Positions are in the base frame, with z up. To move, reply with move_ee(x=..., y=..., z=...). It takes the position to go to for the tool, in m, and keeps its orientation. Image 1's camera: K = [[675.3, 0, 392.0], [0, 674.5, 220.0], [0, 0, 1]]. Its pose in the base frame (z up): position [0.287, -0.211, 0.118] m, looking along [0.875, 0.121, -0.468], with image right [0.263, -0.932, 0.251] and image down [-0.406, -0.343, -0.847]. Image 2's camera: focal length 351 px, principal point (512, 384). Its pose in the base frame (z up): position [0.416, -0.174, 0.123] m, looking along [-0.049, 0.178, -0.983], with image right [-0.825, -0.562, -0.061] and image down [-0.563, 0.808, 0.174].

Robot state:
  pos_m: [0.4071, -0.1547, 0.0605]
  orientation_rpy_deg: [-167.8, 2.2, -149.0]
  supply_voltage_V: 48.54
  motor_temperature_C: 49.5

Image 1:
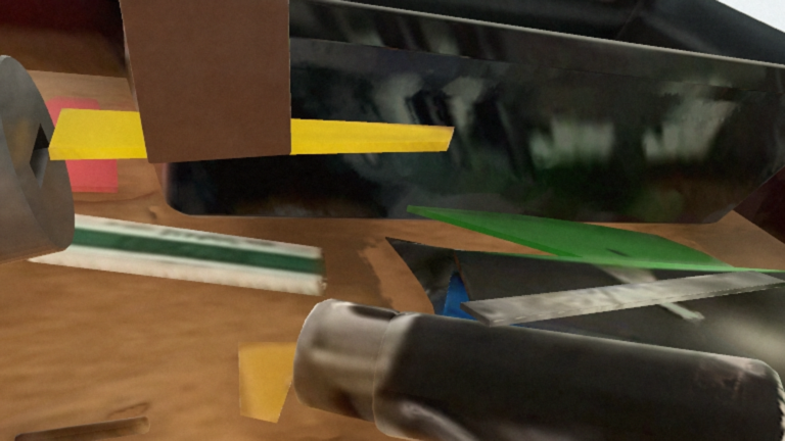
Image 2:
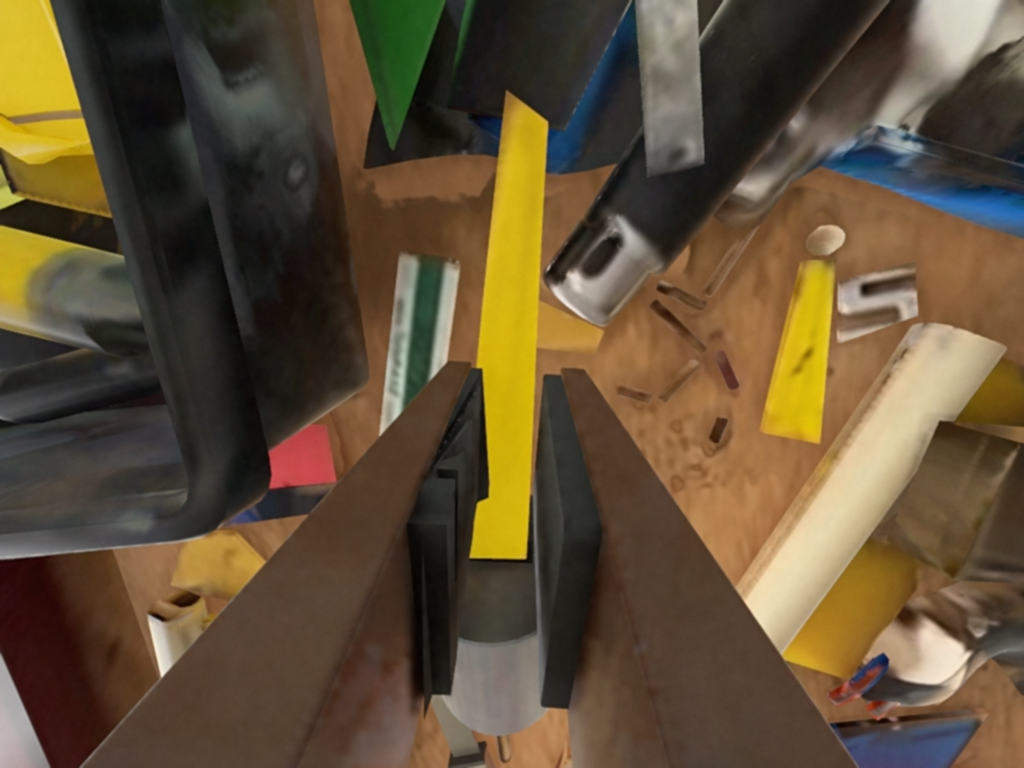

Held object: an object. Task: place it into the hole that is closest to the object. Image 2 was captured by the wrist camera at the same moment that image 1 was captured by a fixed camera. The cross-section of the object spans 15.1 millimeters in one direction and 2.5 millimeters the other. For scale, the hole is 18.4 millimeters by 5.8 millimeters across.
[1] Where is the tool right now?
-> [0.4071, -0.1547, 0.0605]
